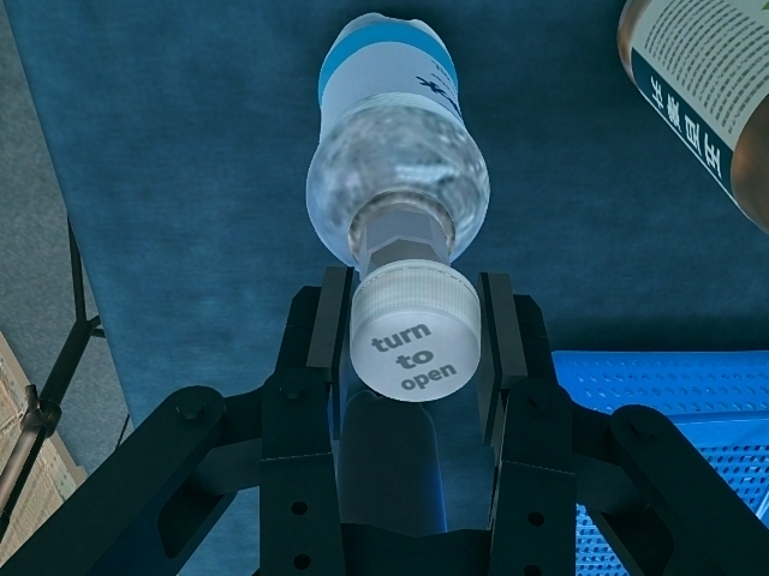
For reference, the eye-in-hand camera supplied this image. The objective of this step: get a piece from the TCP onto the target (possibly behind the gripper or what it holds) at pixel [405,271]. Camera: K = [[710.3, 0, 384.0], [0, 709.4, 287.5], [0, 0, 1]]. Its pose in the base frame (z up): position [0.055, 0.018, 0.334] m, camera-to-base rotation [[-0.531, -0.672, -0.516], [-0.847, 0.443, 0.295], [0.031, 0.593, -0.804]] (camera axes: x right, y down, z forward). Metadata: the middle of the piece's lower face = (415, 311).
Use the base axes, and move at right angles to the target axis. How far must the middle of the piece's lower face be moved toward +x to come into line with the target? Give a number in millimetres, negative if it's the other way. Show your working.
Move to the right ≈ -1.5 mm, along [-0.44, -0.90, 0.00]
Move further from the camera ≈ 8.2 mm, along [-0.90, 0.44, 0.00]
x: -1.5 × -0.44 + 8.2 × -0.9 = -6.7 mm
Final answer: -6.7
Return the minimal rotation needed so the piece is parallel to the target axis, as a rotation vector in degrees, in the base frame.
[4, -2, 0]
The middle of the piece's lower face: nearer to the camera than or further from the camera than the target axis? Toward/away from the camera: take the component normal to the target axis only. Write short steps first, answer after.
Leading end at (415, 311), target at (405, 271)
Gap along the axis ≈ 28.4 mm
Pushed straight on, it lands at (408, 246)
Its miss has a component of 24.6 px nearer to the camera
Scale that way ≈ 2.98 px/mm
Offset = 24.6 / 2.98 = 8.3 mm
Final answer: Nearer
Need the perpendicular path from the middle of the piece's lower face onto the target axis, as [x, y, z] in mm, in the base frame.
[-6.7, 5.0, 0.0]
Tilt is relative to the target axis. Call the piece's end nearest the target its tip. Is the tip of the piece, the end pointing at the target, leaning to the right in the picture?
Yes
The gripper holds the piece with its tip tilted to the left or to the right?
The tip is tilted to the right.
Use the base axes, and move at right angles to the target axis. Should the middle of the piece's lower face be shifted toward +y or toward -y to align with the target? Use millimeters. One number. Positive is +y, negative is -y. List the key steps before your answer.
Move to the right ≈ -1.5 mm, along [-0.44, -0.90, 0.00]
Move further from the camera ≈ 8.2 mm, along [-0.90, 0.44, 0.00]
y: -1.5 × -0.9 + 8.2 × 0.44 = 5.0 mm
Final answer: 5.0
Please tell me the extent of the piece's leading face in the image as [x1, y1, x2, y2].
[351, 258, 479, 358]
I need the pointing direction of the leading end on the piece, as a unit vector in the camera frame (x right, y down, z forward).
[0.04, -0.60, 0.80]
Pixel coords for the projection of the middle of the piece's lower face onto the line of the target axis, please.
(411, 337)
